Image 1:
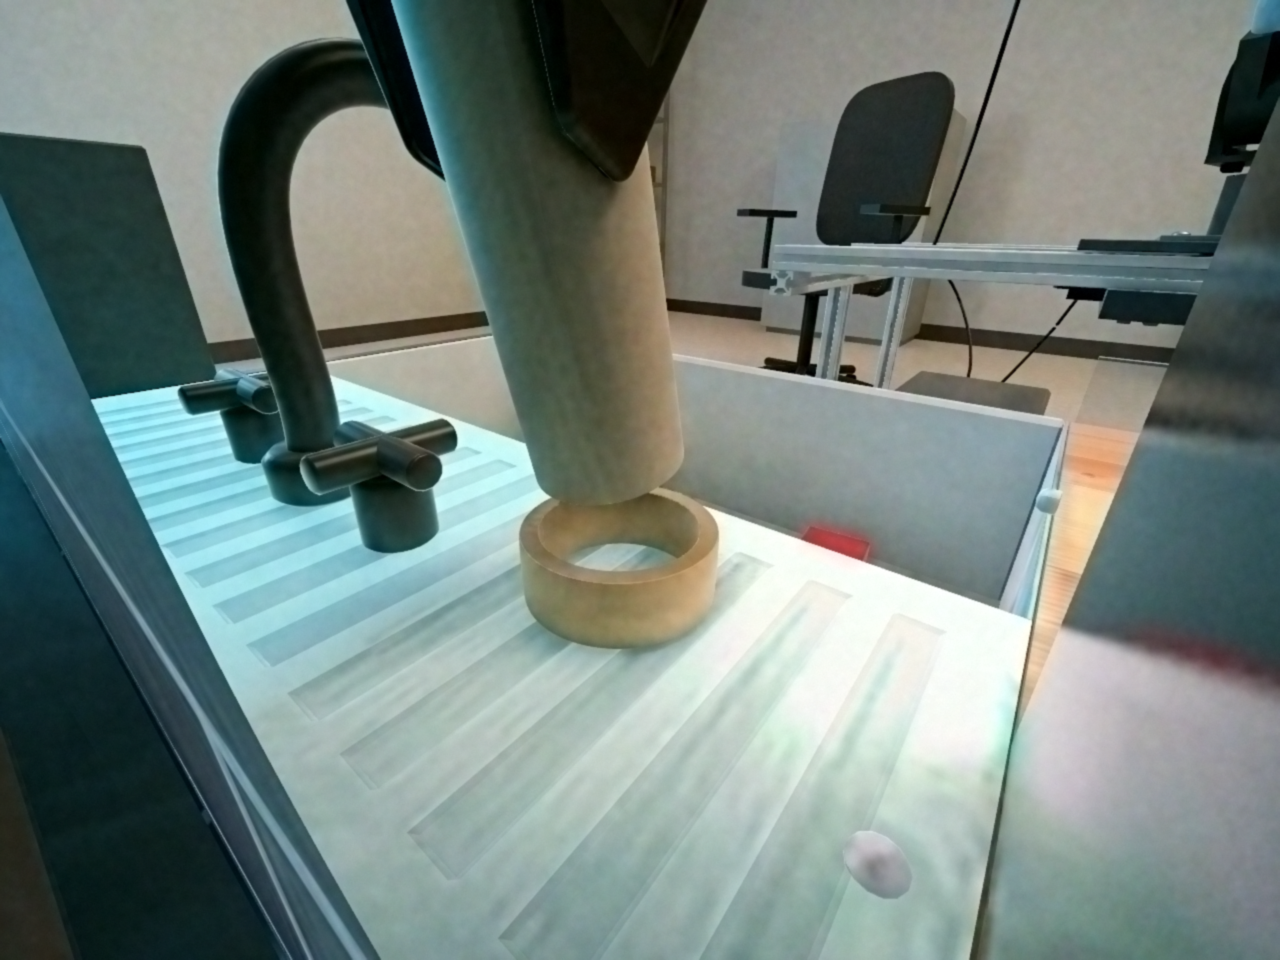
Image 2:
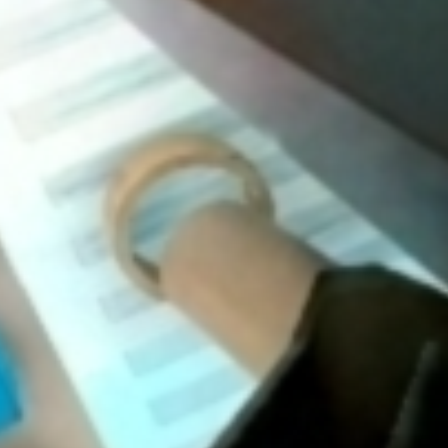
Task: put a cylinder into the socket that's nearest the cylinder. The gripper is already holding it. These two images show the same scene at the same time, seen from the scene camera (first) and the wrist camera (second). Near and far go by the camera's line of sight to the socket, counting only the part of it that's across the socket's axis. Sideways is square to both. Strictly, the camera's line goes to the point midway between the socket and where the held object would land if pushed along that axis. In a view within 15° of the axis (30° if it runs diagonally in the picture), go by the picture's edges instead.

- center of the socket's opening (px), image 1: (619, 524)
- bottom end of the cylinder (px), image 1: (610, 461)
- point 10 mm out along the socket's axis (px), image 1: (619, 480)
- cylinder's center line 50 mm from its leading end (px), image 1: (548, 169)
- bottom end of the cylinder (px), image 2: (216, 259)
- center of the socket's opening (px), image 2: (196, 230)
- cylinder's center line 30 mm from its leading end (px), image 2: (282, 310)
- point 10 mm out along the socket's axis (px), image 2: (207, 247)
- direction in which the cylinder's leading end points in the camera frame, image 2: [-0.52, -0.34, 0.78]
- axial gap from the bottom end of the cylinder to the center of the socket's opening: 13.8 mm
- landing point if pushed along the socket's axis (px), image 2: (201, 235)
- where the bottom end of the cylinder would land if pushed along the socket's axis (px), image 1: (610, 523)
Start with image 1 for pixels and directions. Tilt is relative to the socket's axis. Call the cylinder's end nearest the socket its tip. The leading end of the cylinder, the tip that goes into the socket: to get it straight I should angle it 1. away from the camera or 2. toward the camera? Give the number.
2
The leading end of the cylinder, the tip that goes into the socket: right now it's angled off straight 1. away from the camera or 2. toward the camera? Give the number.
1
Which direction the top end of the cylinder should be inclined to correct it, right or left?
It should be inclined to the right.
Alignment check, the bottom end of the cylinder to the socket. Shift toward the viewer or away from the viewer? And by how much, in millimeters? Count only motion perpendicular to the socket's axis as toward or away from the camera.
toward, 0.6 mm
